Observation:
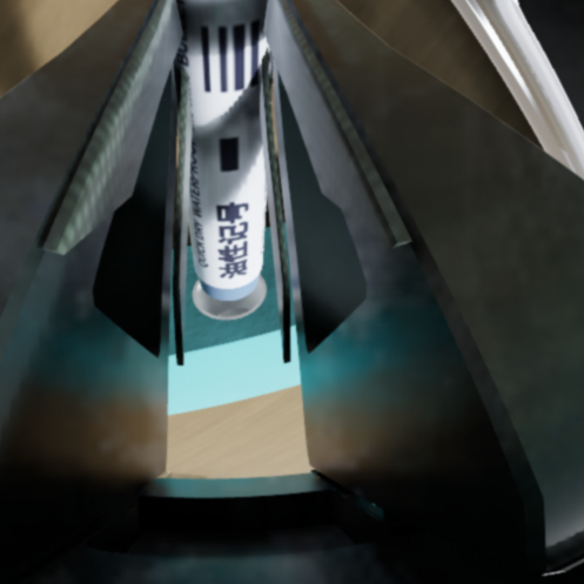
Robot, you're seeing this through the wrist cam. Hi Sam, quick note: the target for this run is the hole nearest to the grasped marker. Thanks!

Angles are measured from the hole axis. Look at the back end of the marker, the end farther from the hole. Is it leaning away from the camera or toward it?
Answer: Toward it
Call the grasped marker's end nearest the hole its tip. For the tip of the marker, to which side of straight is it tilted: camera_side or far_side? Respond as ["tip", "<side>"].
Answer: ["tip", "far_side"]
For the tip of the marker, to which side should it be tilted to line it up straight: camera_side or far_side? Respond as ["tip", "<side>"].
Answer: ["tip", "camera_side"]
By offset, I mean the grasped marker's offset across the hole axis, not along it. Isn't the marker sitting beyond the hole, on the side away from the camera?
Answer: No
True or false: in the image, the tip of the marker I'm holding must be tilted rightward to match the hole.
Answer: True
